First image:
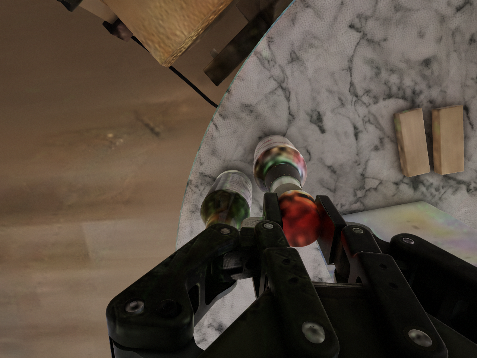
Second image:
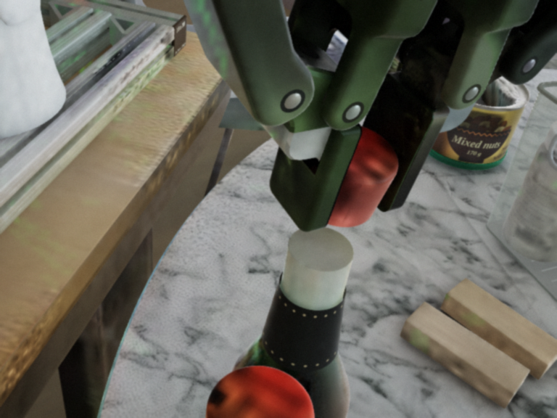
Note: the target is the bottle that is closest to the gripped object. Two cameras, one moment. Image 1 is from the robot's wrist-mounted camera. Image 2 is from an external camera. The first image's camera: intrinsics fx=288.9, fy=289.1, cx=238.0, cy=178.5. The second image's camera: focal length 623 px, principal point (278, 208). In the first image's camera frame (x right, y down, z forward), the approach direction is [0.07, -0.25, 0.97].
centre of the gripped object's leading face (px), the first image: (294, 208)
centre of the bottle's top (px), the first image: (288, 198)
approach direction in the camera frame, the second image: [-0.12, 0.77, 0.63]
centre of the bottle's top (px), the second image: (321, 247)
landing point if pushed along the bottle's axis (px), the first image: (290, 198)
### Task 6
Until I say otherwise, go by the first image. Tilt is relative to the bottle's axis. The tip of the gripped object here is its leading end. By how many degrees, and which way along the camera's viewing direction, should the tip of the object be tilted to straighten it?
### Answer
10° away from the camera
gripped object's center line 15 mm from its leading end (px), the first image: (298, 223)
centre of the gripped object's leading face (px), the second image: (334, 195)
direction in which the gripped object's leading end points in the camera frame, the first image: [0.04, -0.41, 0.91]
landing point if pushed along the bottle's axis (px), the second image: (323, 245)
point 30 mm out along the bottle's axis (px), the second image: (338, 171)
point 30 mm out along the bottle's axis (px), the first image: (293, 216)
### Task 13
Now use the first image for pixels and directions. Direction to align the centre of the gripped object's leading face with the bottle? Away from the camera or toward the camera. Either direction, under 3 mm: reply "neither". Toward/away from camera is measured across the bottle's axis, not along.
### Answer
neither
